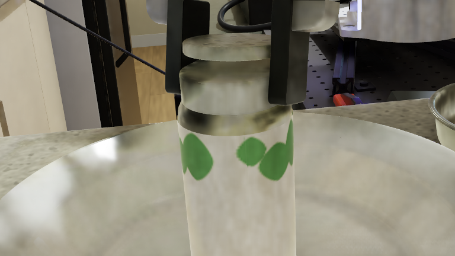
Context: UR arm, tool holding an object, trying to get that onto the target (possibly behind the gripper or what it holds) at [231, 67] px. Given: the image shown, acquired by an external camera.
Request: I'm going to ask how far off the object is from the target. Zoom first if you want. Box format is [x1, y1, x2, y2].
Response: [100, 0, 290, 190]
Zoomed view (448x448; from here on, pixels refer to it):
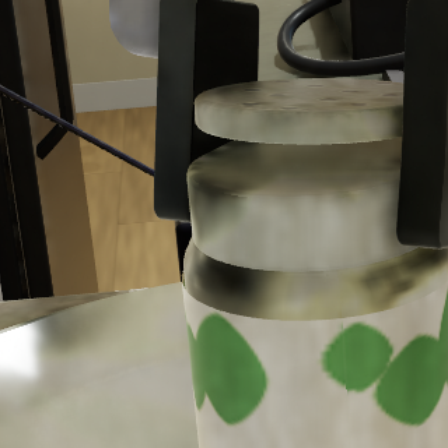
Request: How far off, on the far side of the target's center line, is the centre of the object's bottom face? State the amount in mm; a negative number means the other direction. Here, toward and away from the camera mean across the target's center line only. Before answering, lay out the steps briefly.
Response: Lower end at (315, 124), target at (311, 157)
Gap along the axis ≈ 5.1 mm
Pushed straight on, it lands at (317, 154)
Its miss has a component of 3.2 px to the far side
Scale that way ≈ 1.73 px/mm
Offset = 3.2 / 1.73 = 1.8 mm
Answer: 1.8
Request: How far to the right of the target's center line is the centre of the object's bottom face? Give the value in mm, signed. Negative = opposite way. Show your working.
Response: Lower end at (315, 124), target at (311, 157)
Gap along the axis ≈ 5.1 mm
Pushed straight on, it lands at (317, 154)
Its miss has a component of 5.7 px right
Scale that way ≈ 6.13 px/mm
Offset = 5.7 / 6.13 = 0.9 mm
Answer: 0.9
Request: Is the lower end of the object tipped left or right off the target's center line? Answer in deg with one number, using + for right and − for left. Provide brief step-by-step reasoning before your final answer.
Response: Lower end at (315, 124)
10 mm back along its center line: (314, 62)
If it were straight, that would be at (311, 63)
The difference has a component of 3.1 px right
At about 6.25 px/mm, that's 3.1 / 6.25 = 0.5 mm
Its top leans asin(0.5 / 10) = 3° that way, so its lower end points left
Answer: -3
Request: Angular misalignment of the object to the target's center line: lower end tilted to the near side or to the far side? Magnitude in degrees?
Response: 6° to the near side
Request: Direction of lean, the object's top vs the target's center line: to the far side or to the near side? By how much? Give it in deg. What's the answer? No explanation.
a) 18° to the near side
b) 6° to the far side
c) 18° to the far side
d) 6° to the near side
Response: b
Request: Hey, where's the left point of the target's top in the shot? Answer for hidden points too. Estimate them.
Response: (185, 165)
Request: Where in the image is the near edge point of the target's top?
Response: (313, 196)
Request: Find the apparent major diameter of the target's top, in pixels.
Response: 251
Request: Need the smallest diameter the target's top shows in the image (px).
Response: 72
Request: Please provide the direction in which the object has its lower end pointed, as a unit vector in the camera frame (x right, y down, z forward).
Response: [0.01, 0.96, 0.29]
